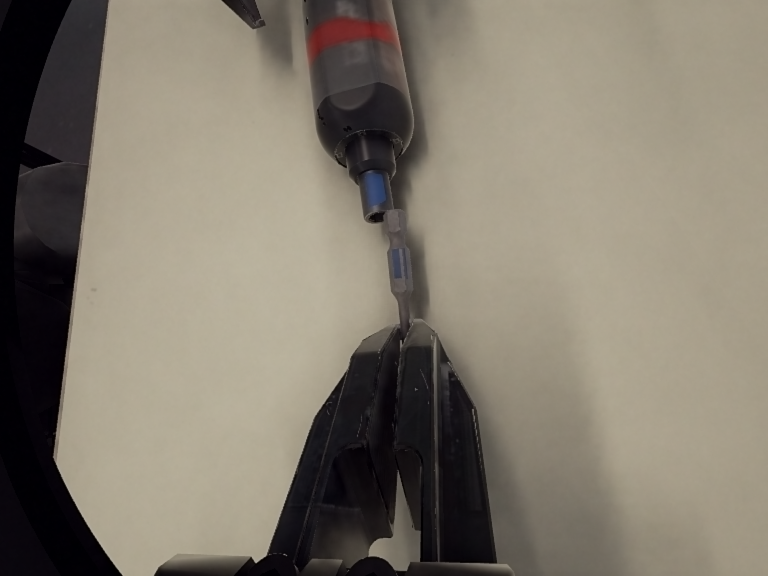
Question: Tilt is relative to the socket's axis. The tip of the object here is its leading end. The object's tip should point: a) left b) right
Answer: a

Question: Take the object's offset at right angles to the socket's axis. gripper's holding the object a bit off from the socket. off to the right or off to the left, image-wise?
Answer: to the right

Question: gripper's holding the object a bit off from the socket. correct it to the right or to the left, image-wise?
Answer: to the left

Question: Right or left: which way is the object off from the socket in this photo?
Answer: It's off to the right.

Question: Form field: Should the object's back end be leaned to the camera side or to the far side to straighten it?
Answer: The back end should be leaned 11° to the camera side.

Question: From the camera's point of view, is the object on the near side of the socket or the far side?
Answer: The near side.
